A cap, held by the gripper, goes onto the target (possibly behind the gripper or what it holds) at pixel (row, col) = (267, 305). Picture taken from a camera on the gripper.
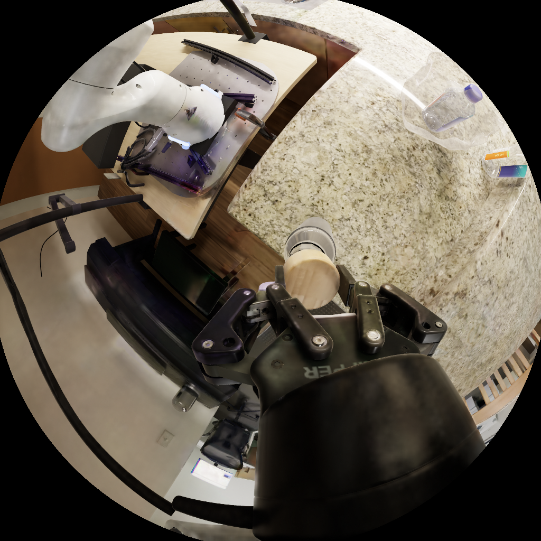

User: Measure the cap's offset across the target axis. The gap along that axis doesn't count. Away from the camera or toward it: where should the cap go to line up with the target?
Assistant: Away from it

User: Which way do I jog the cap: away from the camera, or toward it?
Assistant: away

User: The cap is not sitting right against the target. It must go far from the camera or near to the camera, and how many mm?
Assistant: Far from the camera, by 3.5 mm.

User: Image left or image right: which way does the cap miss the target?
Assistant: Image right

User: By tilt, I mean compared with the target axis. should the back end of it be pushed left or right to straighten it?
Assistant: left

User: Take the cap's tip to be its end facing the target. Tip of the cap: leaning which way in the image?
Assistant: Left
